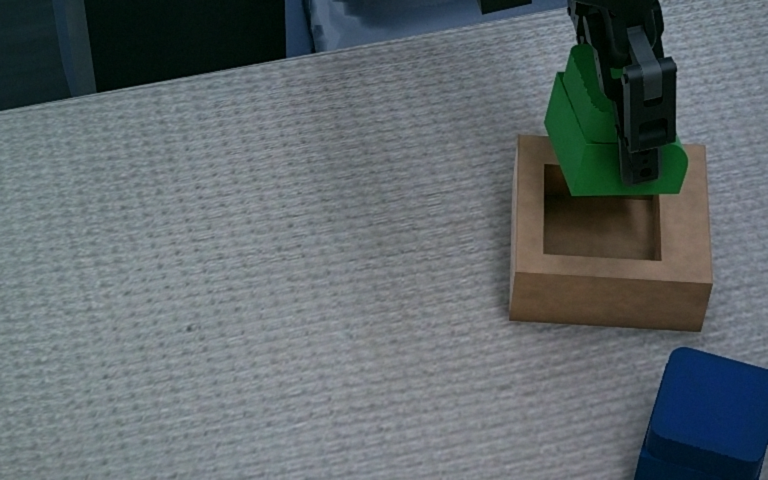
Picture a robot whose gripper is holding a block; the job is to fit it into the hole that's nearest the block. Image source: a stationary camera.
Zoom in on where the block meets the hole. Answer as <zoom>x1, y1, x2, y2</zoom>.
<zoom>450, 30, 720, 300</zoom>
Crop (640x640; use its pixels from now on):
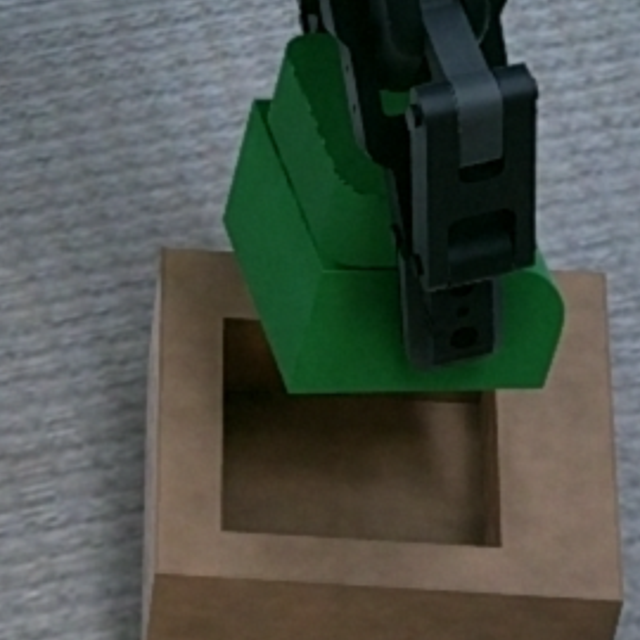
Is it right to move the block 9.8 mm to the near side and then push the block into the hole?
No. Tilt the block's upper end 5.0° left and 11.0° to the near side, pivoting on its leading end. Twist it 13.5° clockwise, as seen from its upper end. Then make that move, and slide it straight in.
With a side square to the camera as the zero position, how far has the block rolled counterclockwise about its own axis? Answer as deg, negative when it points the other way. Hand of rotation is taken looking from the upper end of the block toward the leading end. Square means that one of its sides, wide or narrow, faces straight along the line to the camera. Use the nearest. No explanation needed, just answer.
26.0
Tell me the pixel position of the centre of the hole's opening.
[359, 430]
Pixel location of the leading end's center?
[380, 303]
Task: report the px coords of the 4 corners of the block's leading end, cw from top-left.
[221, 219], [467, 217], [543, 388], [288, 393]
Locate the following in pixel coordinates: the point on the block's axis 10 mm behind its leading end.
[390, 270]
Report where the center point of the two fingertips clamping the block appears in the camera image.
[411, 253]
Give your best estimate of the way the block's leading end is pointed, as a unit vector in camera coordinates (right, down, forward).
[-0.14, 0.73, 0.66]
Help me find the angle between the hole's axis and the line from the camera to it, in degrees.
39.5°
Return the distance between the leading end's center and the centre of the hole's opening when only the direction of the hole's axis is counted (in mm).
36.0 mm
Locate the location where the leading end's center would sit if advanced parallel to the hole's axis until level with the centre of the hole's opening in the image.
[363, 399]
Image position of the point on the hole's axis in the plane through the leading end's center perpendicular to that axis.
[376, 334]
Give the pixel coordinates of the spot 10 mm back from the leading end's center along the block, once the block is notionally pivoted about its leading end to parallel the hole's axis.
[385, 275]
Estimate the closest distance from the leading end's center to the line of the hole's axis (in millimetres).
9.8 mm
